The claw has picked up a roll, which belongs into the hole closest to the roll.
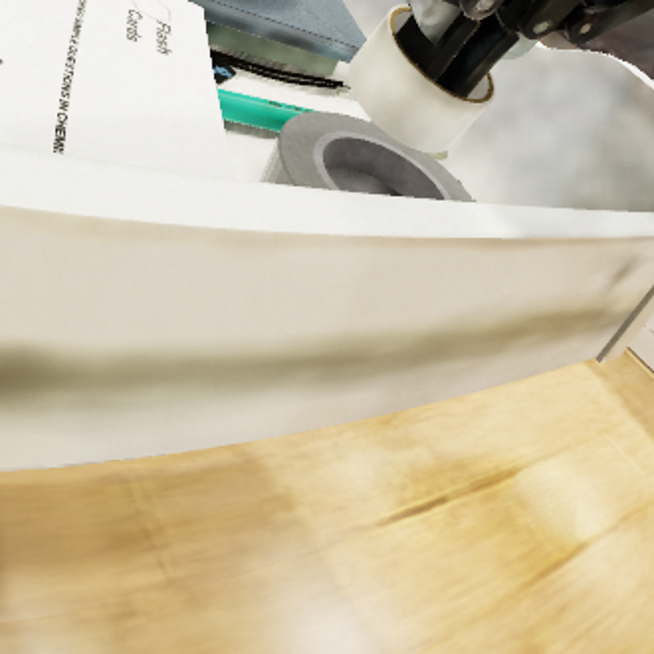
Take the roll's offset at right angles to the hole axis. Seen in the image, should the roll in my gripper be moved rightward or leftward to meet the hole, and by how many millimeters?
Rightward, 8.3 mm

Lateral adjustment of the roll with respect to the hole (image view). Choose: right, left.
Right

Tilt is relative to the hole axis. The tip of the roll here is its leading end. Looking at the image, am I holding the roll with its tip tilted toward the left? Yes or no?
Yes

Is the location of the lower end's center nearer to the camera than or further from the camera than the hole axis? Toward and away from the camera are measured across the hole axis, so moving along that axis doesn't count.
Further

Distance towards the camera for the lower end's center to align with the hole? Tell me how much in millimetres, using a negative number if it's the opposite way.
6.7

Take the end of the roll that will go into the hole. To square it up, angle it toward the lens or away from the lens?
Toward the lens

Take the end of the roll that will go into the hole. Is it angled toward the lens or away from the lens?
Away from the lens
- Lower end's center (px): (403, 100)
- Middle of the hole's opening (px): (386, 181)
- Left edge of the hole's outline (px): (326, 145)
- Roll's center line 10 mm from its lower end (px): (420, 80)
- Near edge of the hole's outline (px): (370, 214)
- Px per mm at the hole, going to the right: 2.9
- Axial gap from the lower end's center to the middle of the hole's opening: 26.1 mm
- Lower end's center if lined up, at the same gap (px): (420, 119)
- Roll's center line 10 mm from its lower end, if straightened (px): (417, 76)
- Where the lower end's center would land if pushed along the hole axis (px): (370, 161)
